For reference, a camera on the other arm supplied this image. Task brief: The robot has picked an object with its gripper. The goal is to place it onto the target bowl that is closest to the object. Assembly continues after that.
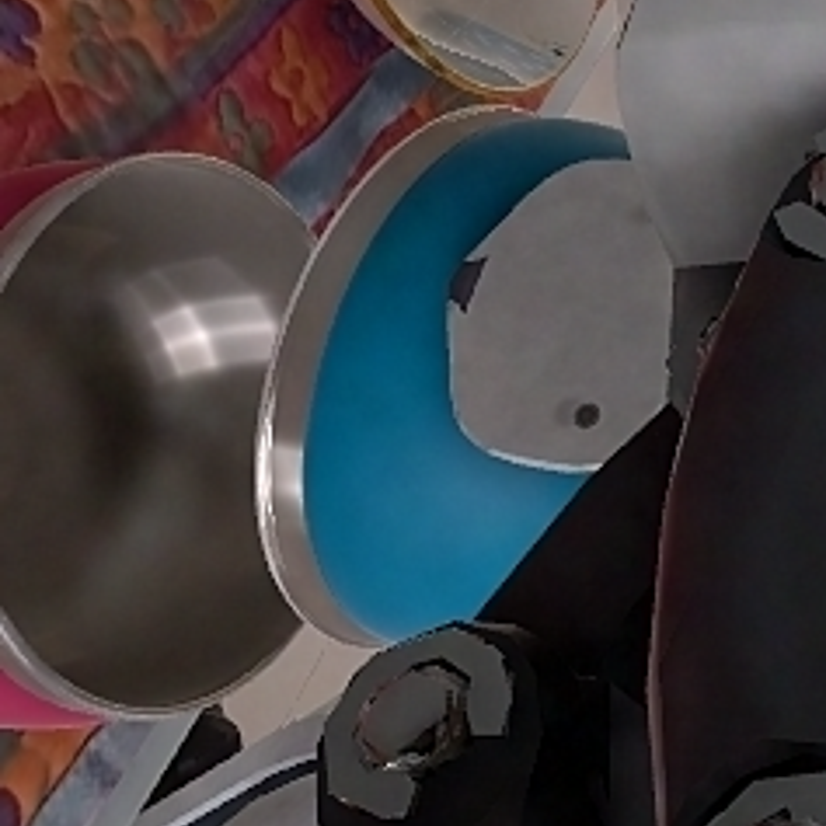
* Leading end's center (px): (456, 368)
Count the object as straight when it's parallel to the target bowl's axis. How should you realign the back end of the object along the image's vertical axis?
Tilt it up
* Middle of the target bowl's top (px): (199, 426)
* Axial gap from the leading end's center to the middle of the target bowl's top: 5.04 cm
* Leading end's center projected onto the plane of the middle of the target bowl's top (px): (233, 389)
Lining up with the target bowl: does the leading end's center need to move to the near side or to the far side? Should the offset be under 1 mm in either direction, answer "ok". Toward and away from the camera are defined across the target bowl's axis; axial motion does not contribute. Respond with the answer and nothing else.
Near side
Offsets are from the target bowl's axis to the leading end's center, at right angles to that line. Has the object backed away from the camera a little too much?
Yes
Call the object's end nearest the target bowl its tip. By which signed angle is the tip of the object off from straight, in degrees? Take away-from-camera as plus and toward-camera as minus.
+3°
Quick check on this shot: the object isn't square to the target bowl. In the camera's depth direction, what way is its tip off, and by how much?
Away from the camera, 3°
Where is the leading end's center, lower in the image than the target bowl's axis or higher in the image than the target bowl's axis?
Higher
